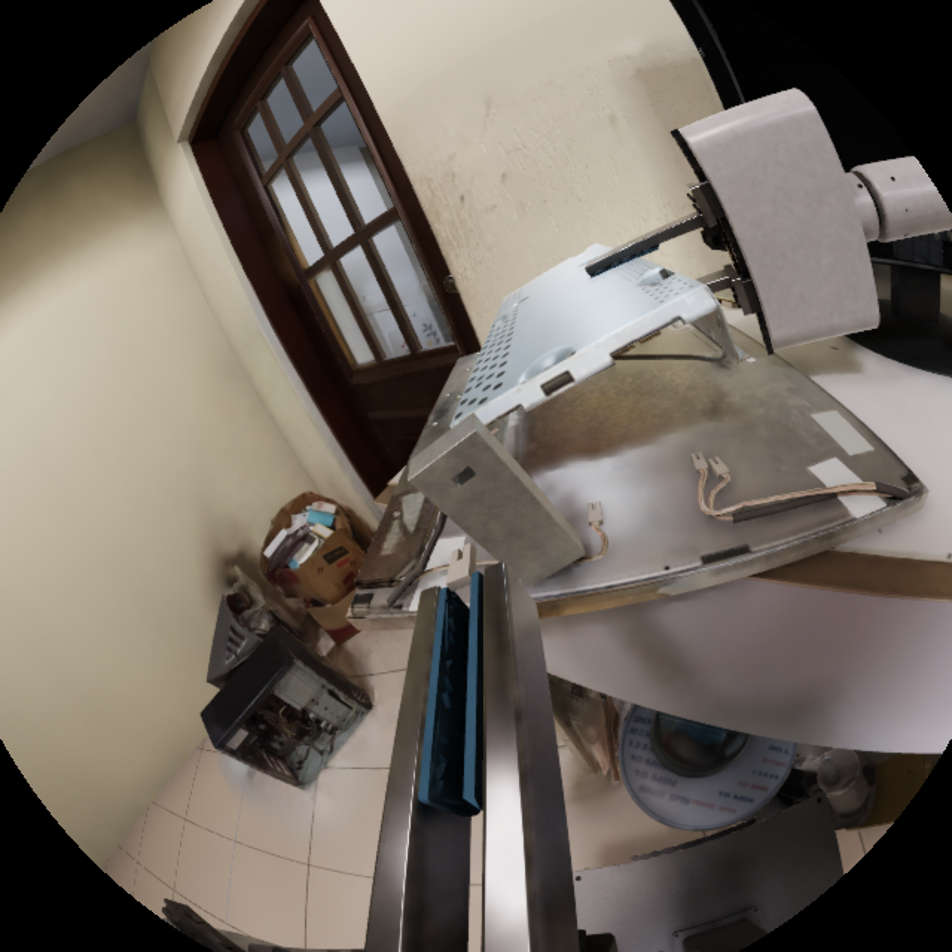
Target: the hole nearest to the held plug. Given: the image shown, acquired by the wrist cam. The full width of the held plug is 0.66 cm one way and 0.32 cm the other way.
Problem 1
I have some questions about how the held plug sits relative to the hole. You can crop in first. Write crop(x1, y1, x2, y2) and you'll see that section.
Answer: crop(360, 400, 580, 620)
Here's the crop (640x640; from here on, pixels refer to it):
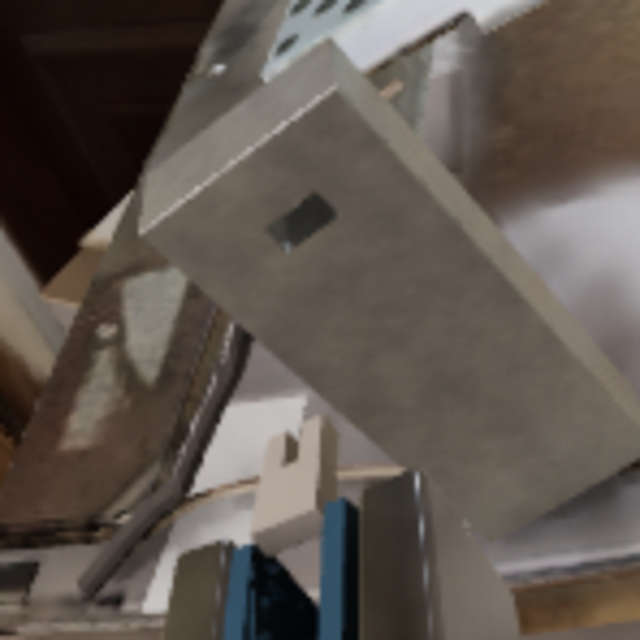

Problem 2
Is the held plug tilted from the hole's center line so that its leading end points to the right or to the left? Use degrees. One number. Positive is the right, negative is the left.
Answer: 6.2

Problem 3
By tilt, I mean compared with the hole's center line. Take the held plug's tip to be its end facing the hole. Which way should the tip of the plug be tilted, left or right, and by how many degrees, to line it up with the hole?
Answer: Left, 6.2 degrees

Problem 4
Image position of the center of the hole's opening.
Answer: [301, 222]

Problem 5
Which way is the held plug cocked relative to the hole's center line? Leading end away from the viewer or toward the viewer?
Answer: away

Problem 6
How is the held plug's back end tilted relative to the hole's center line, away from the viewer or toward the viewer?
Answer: toward

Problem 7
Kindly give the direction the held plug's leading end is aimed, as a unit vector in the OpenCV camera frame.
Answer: [0.05, -0.44, 0.90]

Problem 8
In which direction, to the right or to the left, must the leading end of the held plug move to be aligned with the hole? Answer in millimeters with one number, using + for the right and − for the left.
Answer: 1.1

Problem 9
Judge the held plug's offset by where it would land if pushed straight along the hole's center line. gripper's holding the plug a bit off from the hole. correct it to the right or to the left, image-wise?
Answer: to the right

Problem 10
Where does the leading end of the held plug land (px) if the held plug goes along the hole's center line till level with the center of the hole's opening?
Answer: [293, 262]

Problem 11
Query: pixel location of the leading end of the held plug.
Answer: [303, 437]

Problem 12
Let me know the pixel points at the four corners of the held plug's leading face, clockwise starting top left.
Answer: [265, 438], [322, 412], [341, 436], [284, 461]

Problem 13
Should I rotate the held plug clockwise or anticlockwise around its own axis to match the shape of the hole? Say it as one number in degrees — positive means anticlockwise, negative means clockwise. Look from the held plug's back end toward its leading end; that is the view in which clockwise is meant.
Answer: 6.9

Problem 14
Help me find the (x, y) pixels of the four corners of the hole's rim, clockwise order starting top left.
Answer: [262, 229], [316, 191], [340, 215], [286, 252]

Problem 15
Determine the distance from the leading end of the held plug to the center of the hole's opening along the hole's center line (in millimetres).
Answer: 28.0 mm

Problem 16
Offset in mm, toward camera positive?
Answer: -5.3 mm

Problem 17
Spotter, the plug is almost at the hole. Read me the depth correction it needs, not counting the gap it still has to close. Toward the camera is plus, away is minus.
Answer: +5.3 mm

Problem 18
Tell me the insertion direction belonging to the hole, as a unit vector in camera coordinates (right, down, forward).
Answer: [-0.06, -0.54, 0.84]
